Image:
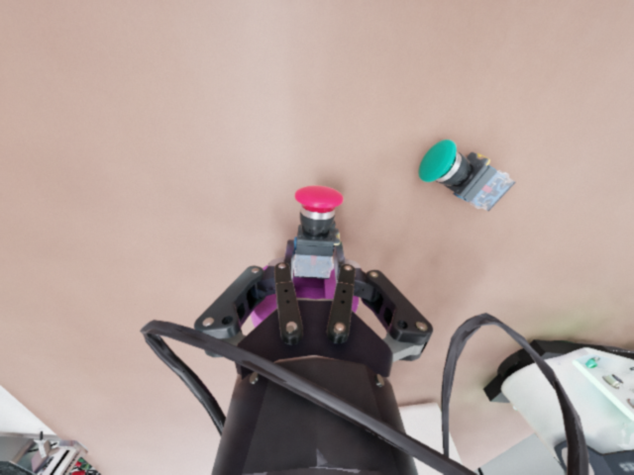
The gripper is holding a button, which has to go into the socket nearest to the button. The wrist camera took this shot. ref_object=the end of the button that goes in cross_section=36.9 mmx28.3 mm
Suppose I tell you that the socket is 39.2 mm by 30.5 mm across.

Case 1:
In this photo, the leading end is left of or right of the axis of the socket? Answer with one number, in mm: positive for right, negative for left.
4.5

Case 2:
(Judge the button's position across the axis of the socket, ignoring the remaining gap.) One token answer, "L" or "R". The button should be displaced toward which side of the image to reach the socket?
L

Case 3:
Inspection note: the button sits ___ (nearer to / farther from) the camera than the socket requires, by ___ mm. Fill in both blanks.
Farther from, 9.5 mm

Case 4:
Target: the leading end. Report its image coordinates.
(311, 269)

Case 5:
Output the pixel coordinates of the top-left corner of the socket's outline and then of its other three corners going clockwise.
(286, 275), (324, 278), (325, 301), (282, 298)

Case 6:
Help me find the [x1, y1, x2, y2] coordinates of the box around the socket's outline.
[282, 275, 325, 301]

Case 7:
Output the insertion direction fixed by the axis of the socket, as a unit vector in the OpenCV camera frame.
[-0.10, 0.85, 0.51]

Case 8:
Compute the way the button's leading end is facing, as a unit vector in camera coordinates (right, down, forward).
[-0.09, 0.86, 0.51]

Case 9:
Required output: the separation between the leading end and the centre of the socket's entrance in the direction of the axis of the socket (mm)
15.7 mm

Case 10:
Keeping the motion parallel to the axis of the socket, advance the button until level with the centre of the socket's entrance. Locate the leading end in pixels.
(310, 281)

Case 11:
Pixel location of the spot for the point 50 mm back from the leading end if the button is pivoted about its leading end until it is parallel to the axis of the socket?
(316, 224)
